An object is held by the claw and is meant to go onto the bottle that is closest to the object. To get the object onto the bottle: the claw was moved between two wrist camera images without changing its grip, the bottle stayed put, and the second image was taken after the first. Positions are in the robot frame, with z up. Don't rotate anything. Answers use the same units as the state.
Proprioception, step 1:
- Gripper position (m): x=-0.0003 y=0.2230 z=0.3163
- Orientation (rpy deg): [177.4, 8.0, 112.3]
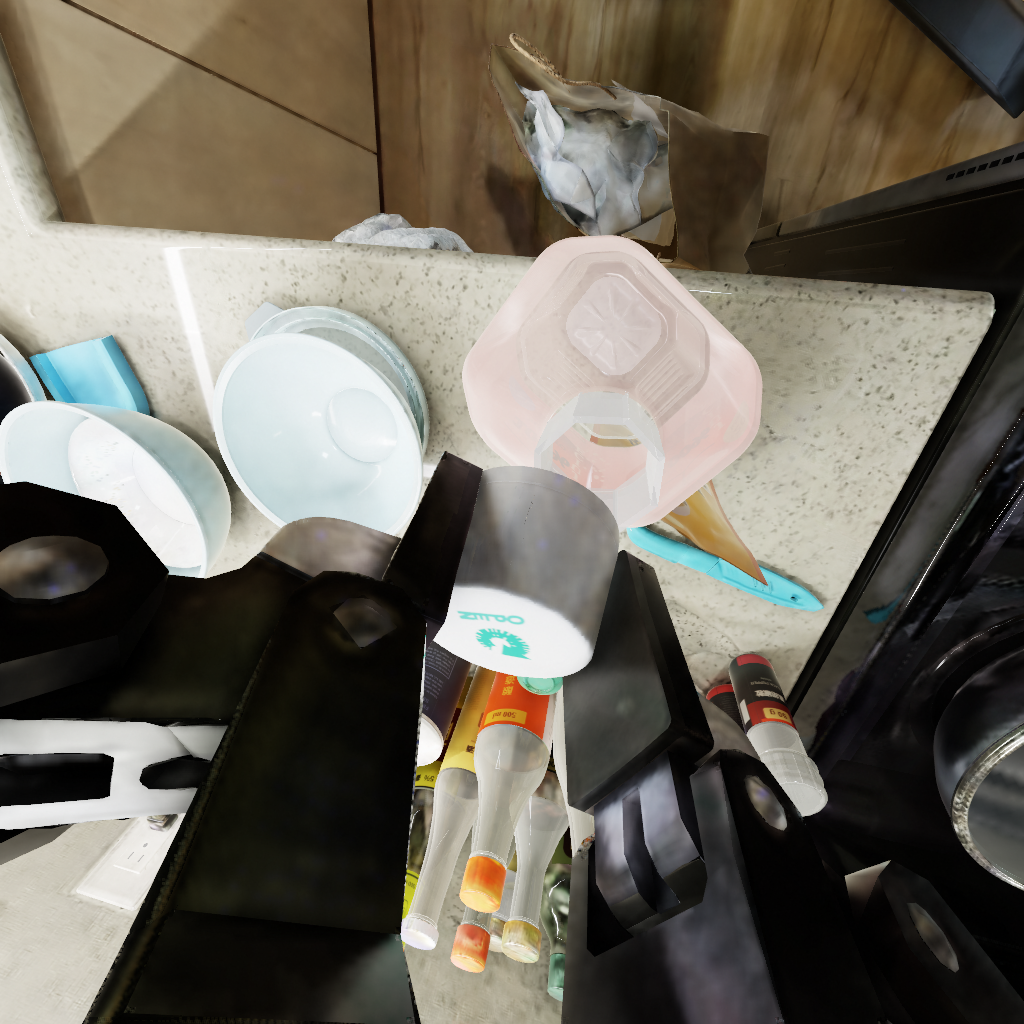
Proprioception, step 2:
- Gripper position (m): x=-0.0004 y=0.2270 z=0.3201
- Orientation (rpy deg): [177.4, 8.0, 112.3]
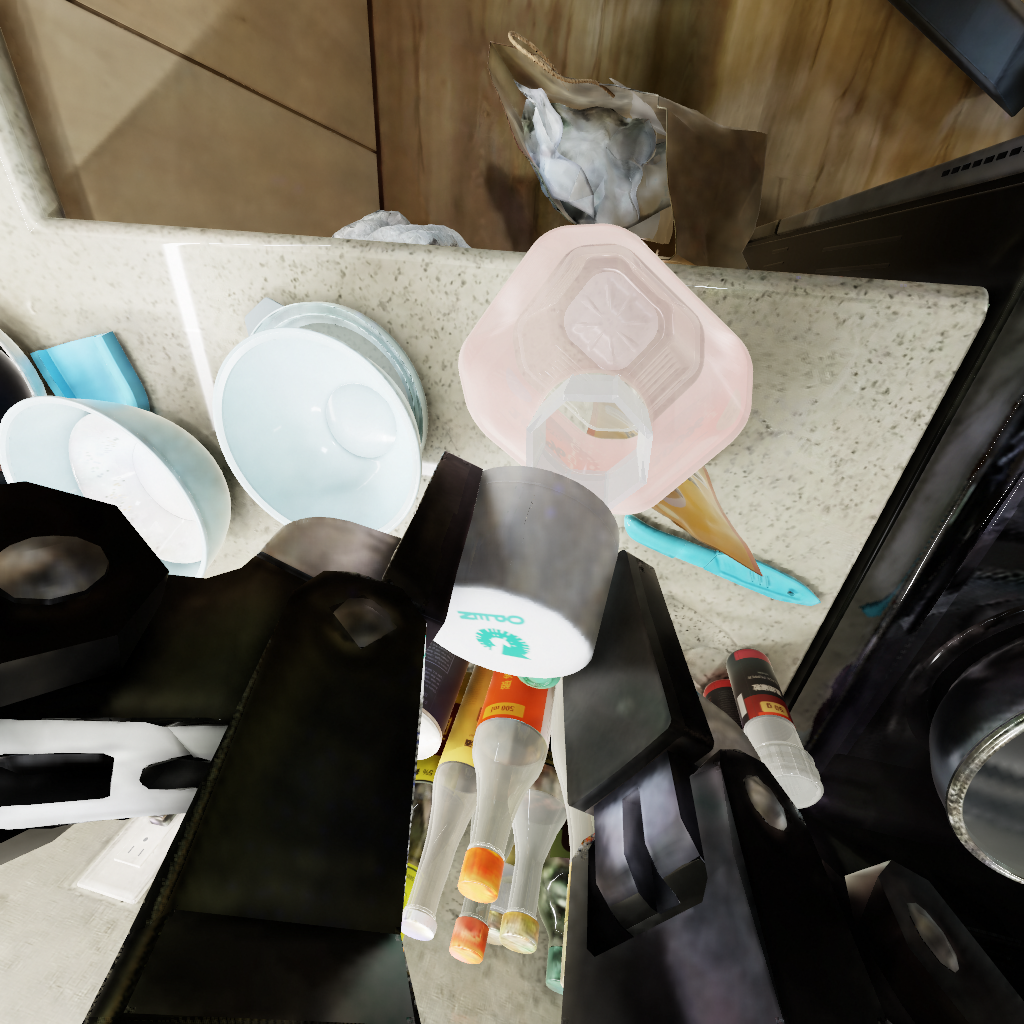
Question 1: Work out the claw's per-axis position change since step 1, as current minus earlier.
x=-0.0001 y=0.0040 z=0.0038
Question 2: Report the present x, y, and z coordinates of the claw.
x=-0.0004 y=0.2270 z=0.3201
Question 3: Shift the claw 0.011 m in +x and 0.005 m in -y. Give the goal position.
x=0.0106 y=0.2220 z=0.3201
